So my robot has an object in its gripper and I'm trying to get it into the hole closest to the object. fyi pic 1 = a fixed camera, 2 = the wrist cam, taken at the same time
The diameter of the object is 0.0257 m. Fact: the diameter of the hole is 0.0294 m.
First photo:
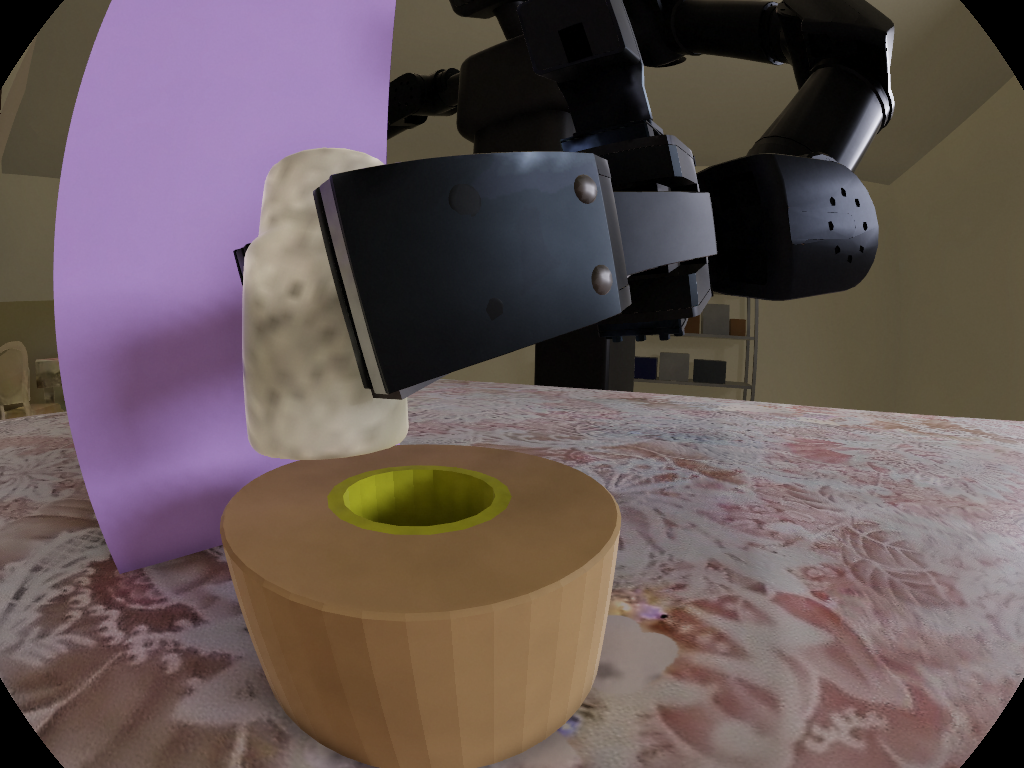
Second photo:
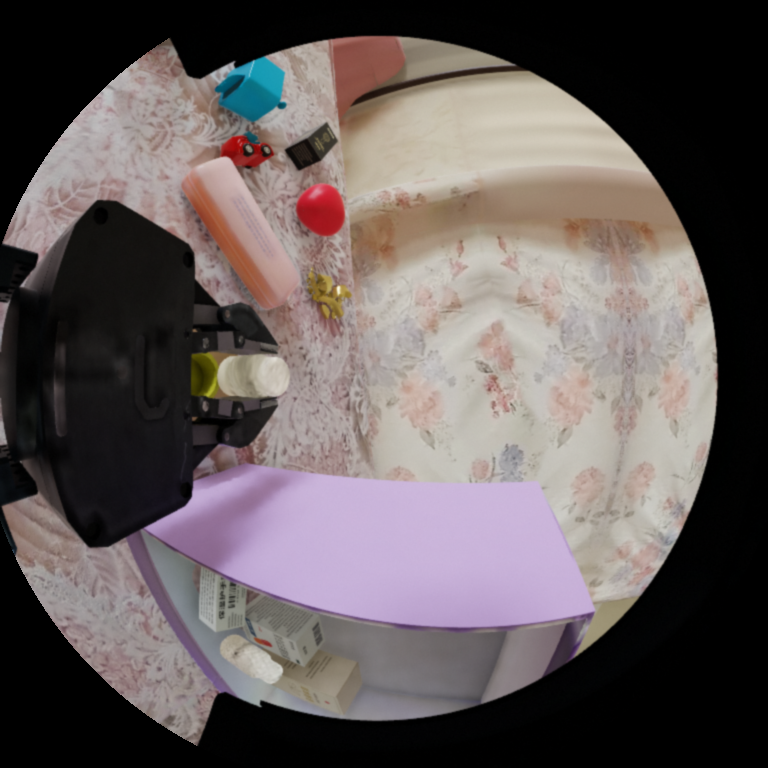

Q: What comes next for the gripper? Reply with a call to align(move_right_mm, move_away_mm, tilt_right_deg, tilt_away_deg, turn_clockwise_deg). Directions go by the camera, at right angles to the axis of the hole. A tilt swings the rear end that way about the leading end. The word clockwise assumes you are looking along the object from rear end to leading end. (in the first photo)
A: align(15.3, 10.6, 2, -3, 0)
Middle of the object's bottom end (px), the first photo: (329,443)
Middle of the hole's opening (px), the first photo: (418,493)
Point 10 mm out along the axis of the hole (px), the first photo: (417,443)
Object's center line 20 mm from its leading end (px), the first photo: (323,315)
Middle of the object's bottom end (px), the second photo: (232,376)
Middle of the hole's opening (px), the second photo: (198,376)
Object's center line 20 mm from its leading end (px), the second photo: (250,376)
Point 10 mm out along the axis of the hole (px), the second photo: (206,375)
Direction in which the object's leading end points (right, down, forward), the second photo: [-0.92, -0.03, 0.40]
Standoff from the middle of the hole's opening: 13.2 mm
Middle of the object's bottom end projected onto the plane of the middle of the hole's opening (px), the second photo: (221,377)
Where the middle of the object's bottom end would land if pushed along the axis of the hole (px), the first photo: (336,519)

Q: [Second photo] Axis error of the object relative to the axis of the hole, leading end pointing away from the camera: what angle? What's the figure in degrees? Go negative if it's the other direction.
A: +1

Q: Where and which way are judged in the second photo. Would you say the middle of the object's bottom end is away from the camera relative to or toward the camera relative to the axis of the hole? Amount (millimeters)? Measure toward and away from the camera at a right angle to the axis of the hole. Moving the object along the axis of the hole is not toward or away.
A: 18.5 mm away

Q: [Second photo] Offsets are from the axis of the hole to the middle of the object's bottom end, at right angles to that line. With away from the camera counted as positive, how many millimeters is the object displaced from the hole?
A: 18.5 mm
